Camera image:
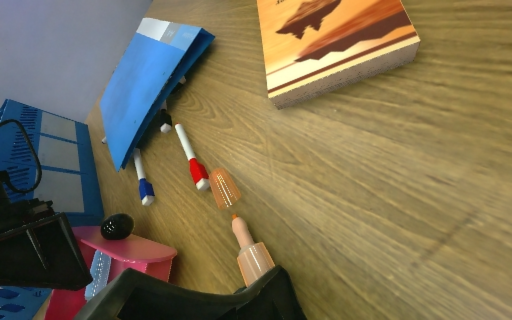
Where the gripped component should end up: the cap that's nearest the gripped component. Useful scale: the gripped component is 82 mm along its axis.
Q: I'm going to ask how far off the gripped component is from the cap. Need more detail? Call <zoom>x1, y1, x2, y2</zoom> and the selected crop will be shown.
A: <zoom>180, 170, 280, 270</zoom>
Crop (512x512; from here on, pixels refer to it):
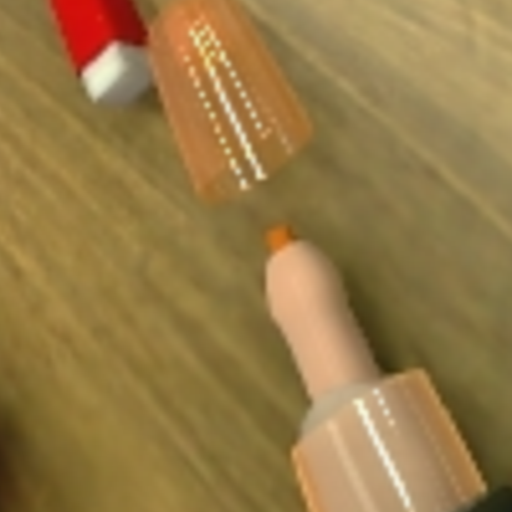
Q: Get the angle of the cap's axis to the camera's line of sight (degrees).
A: 67°
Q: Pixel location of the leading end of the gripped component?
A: (275, 226)
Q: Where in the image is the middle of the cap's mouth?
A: (256, 164)
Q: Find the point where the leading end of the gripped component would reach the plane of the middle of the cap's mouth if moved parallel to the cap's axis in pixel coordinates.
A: (250, 173)
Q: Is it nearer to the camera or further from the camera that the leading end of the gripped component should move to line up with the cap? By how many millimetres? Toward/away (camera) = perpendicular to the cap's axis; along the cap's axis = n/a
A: Can't tell exactly from this view: probably between 6 mm nearer and 5 mm further. I'd look again from closer, or from another side.
